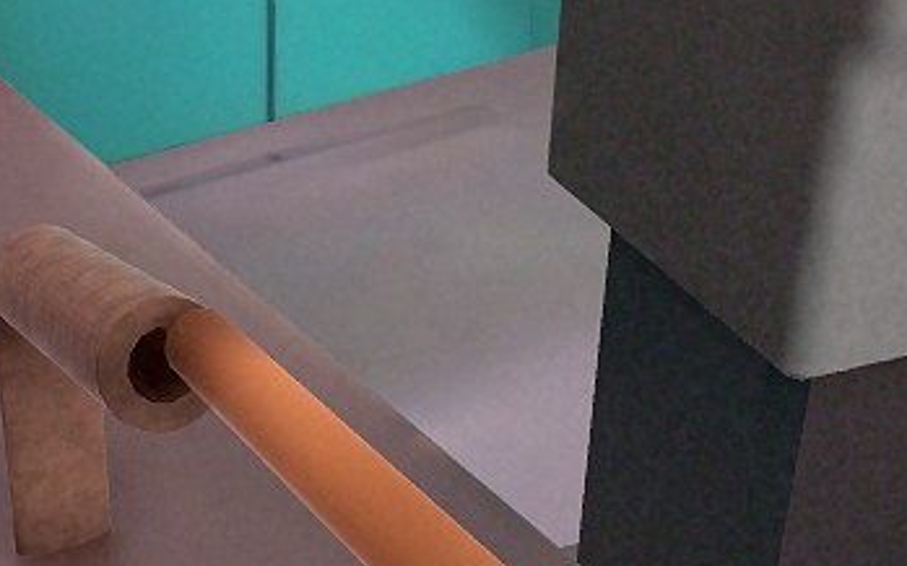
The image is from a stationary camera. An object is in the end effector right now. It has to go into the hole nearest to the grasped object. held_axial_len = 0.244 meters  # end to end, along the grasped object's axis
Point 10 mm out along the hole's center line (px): (201, 390)
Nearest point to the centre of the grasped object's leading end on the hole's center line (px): (169, 367)

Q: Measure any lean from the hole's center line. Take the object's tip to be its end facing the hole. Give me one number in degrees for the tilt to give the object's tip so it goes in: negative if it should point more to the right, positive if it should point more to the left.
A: -3°

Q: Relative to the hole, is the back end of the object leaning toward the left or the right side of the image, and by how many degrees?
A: Toward the right side, 3 degrees
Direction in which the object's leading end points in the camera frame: [-0.40, -0.27, 0.88]

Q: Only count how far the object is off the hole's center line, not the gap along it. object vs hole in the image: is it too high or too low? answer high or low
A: high

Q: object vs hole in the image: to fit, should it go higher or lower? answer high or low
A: low
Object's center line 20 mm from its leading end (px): (286, 425)

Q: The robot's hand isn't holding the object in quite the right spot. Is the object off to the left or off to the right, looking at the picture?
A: It's off to the right.
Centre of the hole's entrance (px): (165, 364)

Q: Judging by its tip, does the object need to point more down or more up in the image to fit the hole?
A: down
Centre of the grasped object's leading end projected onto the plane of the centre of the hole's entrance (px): (188, 334)
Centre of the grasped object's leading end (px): (192, 337)
